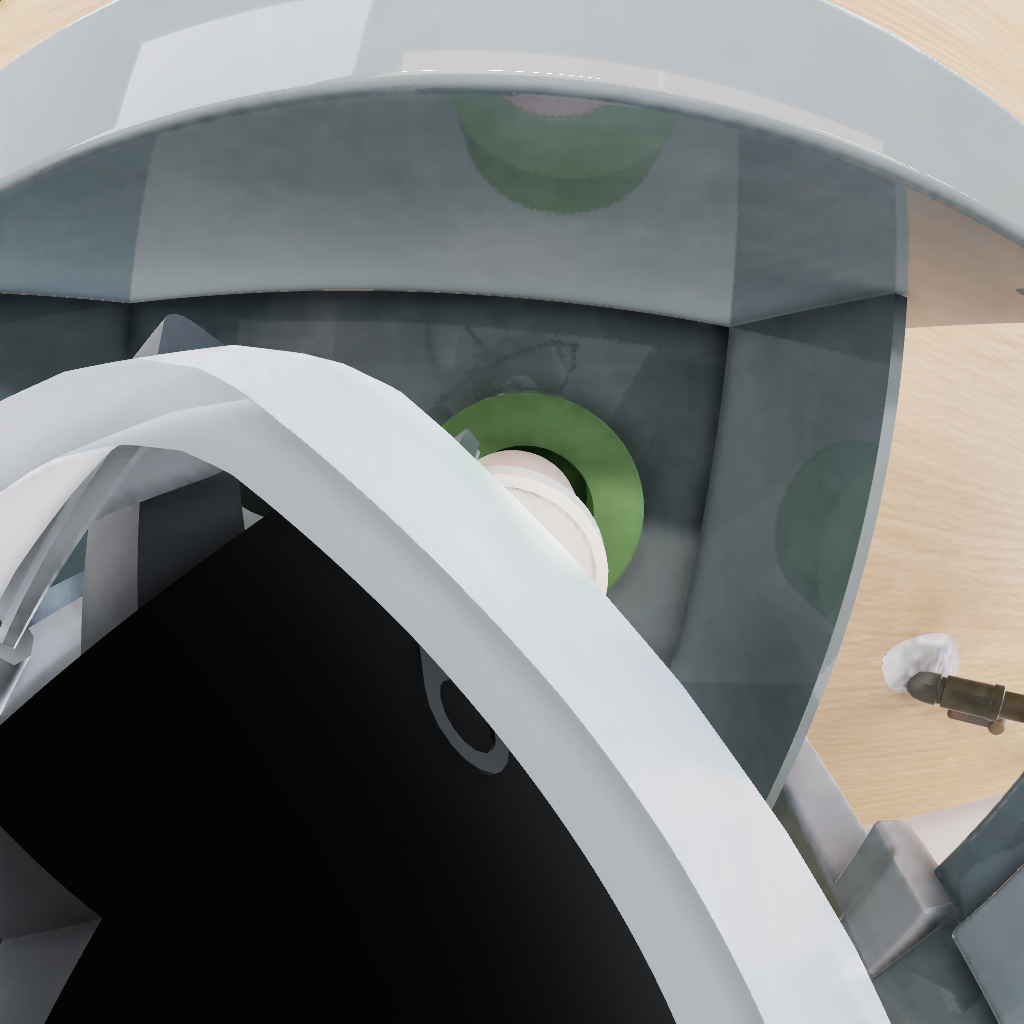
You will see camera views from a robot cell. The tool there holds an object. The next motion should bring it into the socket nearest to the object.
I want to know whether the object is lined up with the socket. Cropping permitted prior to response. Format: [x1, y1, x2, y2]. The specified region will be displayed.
[380, 400, 670, 690]
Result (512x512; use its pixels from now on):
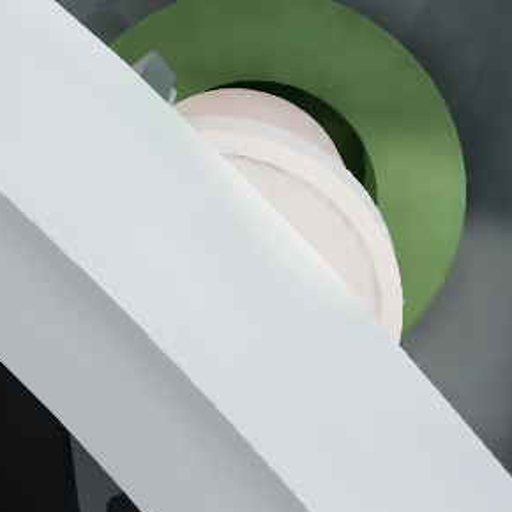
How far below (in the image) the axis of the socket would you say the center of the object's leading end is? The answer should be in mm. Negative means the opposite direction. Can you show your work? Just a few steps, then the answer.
Leading end at [235, 198], socket at [255, 202]
Gap along the axis ≈ 9.5 mm
Pushed straight in, it lands at [238, 186]
Its miss has a component of 15.0 px up in the image
Scale that way ≈ 4.71 px/mm
Offset = 15.0 / 4.71 = 3.2 mm
=> -3.2
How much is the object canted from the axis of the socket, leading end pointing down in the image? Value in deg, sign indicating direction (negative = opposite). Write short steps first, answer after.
Leading end at [235, 198]
10 mm back along its center line: [231, 216]
If it were straight, that would be at [233, 211]
The difference has a component of 5.0 px down in the image
At about 5.2 px/mm, that's 5.0 / 5.2 = 1.0 mm
Its back end leans asin(1.0 / 10) = 6° that way, so its leading end points up in the image
=> -6
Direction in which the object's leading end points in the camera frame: [0.08, -0.34, 0.94]
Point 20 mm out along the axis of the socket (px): [252, 229]
